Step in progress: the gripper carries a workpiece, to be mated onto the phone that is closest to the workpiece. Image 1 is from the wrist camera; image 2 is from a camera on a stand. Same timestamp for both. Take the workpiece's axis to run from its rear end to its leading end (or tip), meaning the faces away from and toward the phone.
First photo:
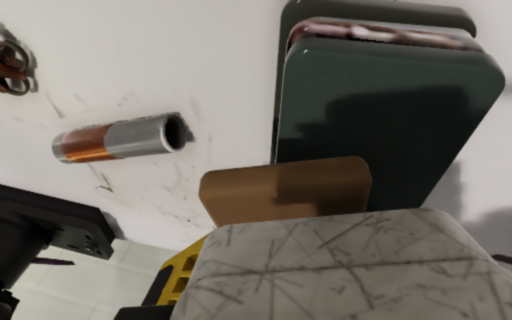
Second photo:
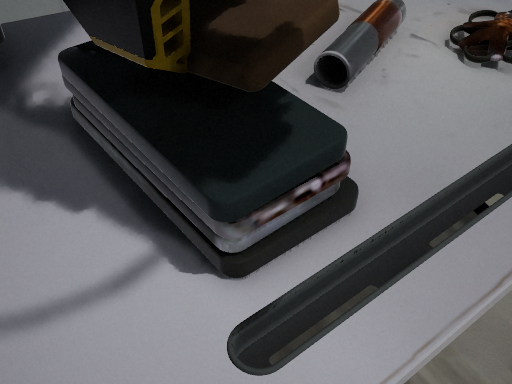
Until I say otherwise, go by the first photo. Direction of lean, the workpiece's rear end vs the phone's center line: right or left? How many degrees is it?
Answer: Right, 13 degrees
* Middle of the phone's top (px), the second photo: (188, 87)
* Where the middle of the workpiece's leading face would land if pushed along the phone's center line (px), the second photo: (226, 70)
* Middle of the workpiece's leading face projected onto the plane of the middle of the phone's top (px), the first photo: (296, 190)
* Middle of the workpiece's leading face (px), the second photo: (225, 35)
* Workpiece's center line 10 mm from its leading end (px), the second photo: (219, 16)
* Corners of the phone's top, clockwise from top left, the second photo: (50, 50), (169, 14), (359, 133), (219, 208)
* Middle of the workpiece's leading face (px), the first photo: (290, 219)
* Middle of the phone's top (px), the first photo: (343, 197)
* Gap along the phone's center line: 18.7 mm
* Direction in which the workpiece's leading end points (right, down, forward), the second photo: [0.23, 0.66, 0.71]
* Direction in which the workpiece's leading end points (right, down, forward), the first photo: [0.00, -0.78, 0.63]
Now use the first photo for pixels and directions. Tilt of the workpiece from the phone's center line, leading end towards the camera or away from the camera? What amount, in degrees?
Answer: Towards, 6 degrees
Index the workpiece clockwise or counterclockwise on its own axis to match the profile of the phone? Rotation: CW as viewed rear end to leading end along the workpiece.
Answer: Clockwise
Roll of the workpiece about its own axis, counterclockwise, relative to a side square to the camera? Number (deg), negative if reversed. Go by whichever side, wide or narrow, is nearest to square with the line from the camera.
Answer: 3
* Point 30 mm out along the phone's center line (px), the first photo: (341, 249)
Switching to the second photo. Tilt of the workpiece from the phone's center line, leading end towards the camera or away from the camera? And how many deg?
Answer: Away, 3 degrees
